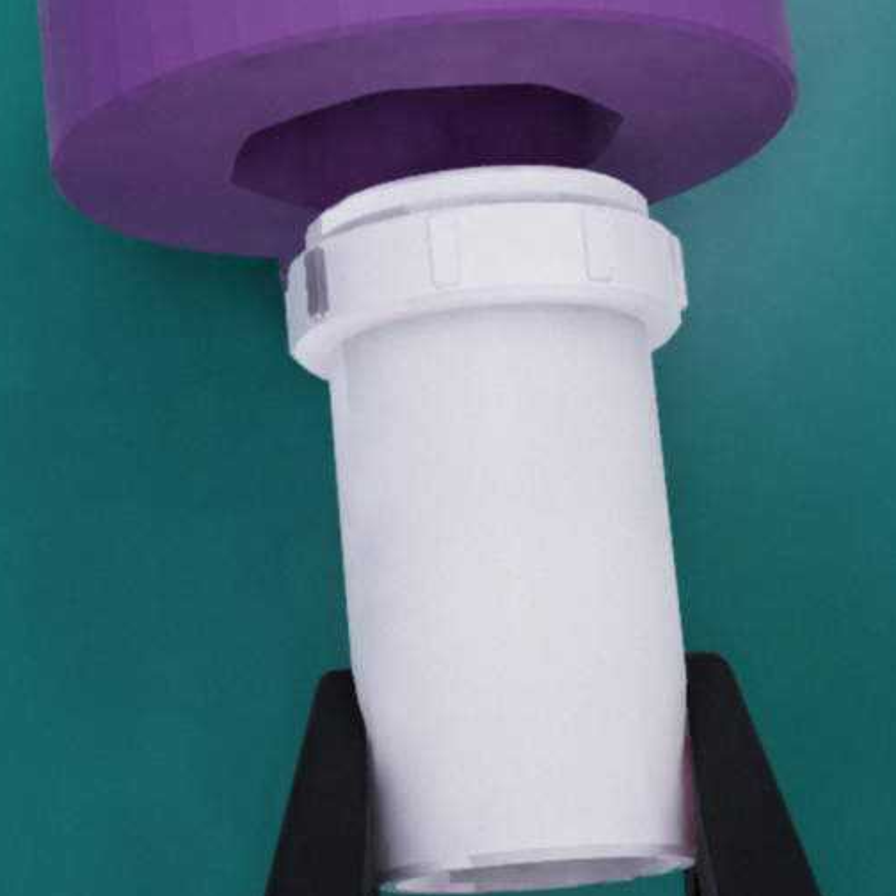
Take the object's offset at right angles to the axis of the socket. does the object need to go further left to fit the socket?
yes
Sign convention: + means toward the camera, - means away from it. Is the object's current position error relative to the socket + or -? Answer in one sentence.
The error is +.
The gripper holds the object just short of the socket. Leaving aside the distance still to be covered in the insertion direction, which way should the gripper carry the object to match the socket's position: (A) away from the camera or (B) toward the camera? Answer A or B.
A
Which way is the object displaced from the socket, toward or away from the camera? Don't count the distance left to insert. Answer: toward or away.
toward
